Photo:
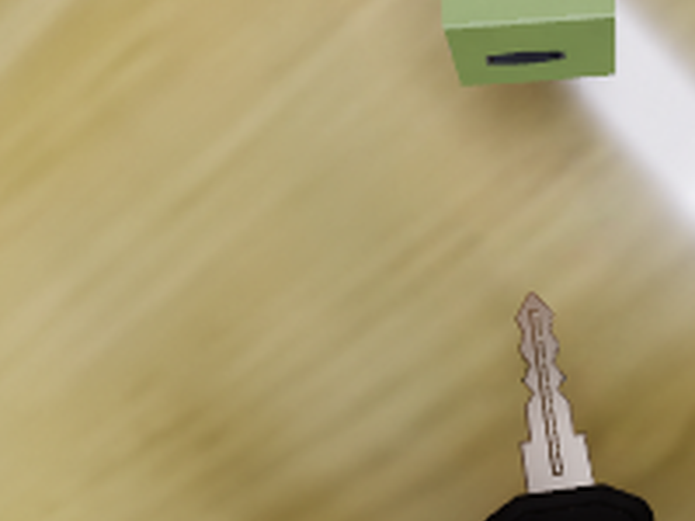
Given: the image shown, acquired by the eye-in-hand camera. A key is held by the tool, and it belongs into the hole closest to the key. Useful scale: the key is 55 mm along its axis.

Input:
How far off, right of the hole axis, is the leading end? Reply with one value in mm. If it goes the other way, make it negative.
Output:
-1

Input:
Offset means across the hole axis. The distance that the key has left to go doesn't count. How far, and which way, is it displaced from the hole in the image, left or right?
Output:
1 mm left

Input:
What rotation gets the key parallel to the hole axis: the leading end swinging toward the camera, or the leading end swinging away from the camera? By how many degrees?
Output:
away, 2°

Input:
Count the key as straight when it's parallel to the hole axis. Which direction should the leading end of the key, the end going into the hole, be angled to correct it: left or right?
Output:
right

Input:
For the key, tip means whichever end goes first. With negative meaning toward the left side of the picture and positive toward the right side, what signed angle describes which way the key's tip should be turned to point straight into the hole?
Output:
+5°

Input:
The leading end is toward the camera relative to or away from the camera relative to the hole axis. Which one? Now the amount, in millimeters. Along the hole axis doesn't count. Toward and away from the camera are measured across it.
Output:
away, 6 mm

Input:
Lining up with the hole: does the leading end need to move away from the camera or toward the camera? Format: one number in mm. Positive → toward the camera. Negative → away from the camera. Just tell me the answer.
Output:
6

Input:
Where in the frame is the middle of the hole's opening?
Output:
[525, 57]

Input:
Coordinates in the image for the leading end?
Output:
[531, 293]

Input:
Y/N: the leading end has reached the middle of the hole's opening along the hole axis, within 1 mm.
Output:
no

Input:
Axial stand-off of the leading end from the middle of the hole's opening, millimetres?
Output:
29 mm

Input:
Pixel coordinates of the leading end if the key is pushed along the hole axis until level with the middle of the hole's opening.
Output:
[520, 79]

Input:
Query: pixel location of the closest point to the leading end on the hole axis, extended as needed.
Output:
[537, 280]

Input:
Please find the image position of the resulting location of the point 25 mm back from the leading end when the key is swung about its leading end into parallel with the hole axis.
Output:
[544, 494]

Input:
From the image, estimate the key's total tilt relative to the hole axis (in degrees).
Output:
5°
